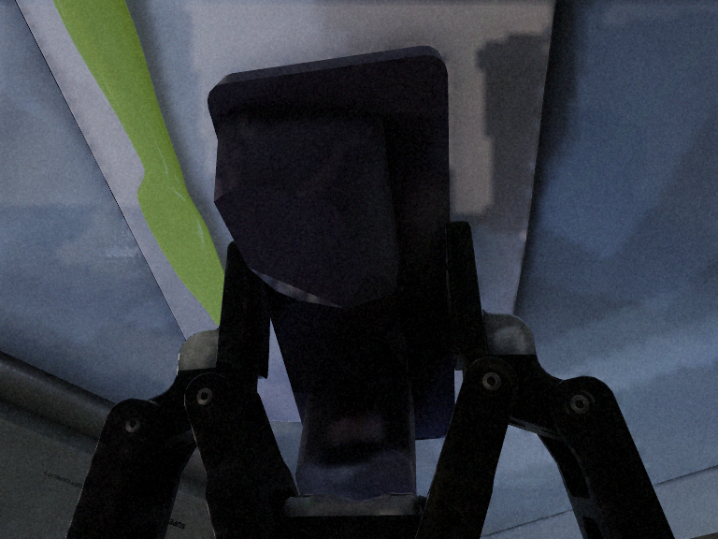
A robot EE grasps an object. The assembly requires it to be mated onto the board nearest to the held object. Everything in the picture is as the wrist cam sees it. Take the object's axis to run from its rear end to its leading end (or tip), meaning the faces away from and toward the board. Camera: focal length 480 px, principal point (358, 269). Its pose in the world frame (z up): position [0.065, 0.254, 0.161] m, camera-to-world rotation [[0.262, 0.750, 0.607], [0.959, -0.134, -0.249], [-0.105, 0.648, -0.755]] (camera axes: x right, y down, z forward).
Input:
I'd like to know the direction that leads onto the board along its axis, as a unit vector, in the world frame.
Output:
[0.00, 0.00, -1.00]
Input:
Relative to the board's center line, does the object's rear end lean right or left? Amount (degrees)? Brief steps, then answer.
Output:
Leading end at (359, 287)
30 mm back along its center line: (355, 354)
If it were straight, that would be at (348, 359)
The difference has a component of 5.4 px right
At about 3.53 px/mm, that's 5.4 / 3.53 = 1.5 mm
Its rear end leans asin(1.5 / 30) = 3° that way, so its leading end points left
Final answer: 3° right
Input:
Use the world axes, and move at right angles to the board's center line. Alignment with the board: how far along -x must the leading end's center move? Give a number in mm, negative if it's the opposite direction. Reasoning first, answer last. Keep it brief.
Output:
Move right ≈ -19.0 mm, along [0.45, 0.89, 0.00]
Move to the far side ≈ 4.9 mm, along [0.89, -0.45, 0.00]
x: -19.0 × 0.45 + 4.9 × 0.89 = -4.2 mm
Final answer: +4.2
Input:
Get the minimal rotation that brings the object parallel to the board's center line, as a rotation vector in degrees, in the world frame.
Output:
[5, 3, 0]
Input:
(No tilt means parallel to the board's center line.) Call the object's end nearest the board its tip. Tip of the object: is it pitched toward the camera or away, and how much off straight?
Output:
Away, 5°
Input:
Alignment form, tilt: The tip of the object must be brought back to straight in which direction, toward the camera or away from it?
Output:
The tip must be brought back 5° toward the camera.
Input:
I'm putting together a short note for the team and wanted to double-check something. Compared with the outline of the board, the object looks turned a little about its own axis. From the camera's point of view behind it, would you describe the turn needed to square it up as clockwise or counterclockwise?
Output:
Clockwise
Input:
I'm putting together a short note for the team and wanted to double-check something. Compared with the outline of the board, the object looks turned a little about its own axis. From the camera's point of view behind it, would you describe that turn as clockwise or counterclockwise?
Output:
Counterclockwise
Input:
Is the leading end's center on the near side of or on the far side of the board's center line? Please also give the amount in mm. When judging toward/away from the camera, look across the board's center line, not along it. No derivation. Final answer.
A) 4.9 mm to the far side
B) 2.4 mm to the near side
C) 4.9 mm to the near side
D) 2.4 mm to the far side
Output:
C
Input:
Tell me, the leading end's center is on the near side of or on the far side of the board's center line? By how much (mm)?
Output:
4.9 mm to the near side
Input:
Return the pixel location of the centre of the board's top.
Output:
(317, 229)
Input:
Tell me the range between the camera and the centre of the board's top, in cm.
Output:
18.7 cm
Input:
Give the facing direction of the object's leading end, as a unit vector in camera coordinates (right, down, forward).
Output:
[0.04, -0.60, 0.80]
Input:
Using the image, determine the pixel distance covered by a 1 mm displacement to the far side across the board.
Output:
2.1
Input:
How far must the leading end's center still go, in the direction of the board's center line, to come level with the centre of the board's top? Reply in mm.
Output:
32.6 mm
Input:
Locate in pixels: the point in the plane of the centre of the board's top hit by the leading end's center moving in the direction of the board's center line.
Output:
(368, 230)
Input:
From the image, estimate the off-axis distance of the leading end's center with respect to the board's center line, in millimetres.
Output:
19.7
